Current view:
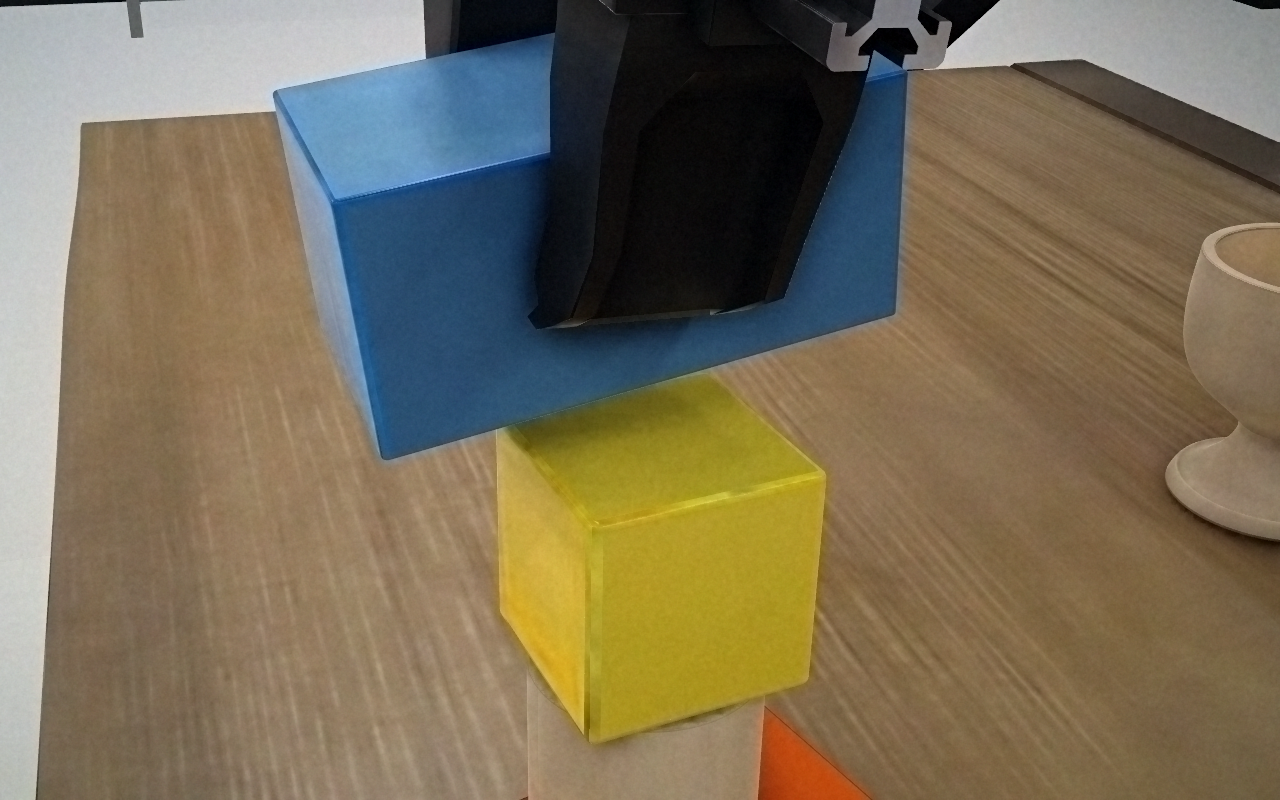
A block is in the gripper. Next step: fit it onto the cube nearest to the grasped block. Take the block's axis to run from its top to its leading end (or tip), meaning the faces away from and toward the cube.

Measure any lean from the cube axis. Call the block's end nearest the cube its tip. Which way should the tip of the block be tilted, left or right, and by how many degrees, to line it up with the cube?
Left, 5 degrees

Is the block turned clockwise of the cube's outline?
Yes.

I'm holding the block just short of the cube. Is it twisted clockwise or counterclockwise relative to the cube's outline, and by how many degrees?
Clockwise, 4 degrees.

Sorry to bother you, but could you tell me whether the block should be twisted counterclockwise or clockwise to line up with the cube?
Counterclockwise

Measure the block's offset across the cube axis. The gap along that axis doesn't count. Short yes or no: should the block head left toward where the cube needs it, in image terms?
No

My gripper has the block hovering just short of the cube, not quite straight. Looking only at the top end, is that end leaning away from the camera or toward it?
Toward the camera.

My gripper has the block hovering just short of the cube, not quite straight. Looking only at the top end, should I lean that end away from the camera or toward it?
Away from the camera.

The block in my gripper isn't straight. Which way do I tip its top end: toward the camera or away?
Away from the camera.

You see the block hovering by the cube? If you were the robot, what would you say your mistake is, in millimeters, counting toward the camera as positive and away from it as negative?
-8.2 mm
